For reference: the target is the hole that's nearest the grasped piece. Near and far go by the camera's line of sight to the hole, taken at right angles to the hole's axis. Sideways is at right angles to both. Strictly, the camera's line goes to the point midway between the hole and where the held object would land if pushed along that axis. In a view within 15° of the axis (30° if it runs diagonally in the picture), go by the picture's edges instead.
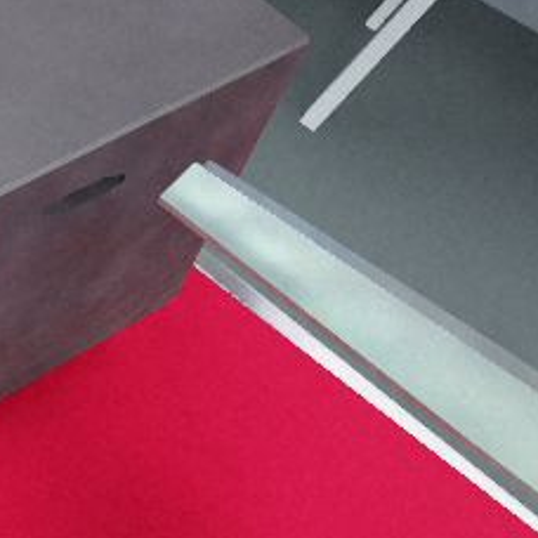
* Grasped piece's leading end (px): (180, 178)
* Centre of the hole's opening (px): (84, 194)
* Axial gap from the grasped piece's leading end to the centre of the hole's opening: 6.0 mm
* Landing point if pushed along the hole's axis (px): (135, 129)
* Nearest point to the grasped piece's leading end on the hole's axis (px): (124, 244)
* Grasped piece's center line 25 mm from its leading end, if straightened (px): (443, 460)
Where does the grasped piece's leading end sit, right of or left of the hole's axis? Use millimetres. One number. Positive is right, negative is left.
7.6
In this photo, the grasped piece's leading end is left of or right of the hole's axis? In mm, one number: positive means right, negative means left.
7.6
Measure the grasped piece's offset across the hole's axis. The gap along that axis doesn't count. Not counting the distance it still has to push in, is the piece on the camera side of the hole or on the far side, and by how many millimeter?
On the camera side, 4.8 mm.
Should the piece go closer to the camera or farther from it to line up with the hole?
Farther
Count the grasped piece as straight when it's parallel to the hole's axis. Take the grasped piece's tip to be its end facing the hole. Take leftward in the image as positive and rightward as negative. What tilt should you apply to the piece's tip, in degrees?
-12.6°
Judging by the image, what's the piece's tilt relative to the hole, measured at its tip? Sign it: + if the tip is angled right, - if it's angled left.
-12.6°
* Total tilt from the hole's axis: 14.6°
